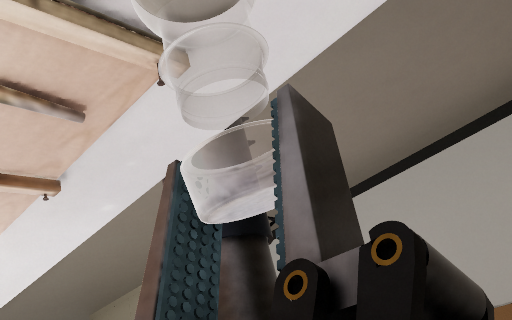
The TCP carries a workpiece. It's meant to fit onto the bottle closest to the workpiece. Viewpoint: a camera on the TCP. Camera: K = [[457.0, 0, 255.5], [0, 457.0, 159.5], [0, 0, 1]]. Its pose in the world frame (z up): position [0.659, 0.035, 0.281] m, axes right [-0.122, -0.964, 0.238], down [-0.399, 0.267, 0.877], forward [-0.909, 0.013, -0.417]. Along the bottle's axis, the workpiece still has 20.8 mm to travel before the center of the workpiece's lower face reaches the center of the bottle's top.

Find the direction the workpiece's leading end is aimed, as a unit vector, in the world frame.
[0.13, 0.07, -0.99]
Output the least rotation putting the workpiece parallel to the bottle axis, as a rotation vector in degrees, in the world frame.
[-4, 7, 0]
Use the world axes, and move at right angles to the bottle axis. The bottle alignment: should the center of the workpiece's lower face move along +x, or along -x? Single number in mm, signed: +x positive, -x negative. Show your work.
Move right ≈ -1.0 mm, along [-0.05, -1.00, 0.00]
Move farther from the camera ≈ 0.3 mm, along [-1.00, 0.05, 0.00]
x: -1.0 × -0.05 + 0.3 × -1.0 = -0.2 mm
Final answer: -0.2
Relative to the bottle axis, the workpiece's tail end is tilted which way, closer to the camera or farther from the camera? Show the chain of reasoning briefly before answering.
If it were straight, the workpiece would be seen about 63° from end-on
It's seen about 71° from end-on
Its tail end leans 71 - 63 = 8° farther from the camera, so its leading end points closer to the camera
Final answer: farther
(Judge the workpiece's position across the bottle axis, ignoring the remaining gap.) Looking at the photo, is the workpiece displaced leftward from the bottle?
No
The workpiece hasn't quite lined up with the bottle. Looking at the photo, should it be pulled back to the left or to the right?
It should be pulled back to the left.
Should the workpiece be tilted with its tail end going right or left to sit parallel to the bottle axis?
left
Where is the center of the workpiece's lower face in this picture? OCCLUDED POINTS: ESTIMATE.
(239, 148)
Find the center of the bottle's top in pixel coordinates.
(224, 99)
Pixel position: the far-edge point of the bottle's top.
(230, 122)
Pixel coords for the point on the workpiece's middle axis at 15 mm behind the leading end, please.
(253, 188)
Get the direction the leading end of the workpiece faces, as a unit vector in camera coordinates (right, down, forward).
[-0.32, -0.90, 0.29]
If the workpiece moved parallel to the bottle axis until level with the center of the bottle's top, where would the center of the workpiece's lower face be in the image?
(226, 98)
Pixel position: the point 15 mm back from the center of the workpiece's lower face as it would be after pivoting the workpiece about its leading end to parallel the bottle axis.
(249, 188)
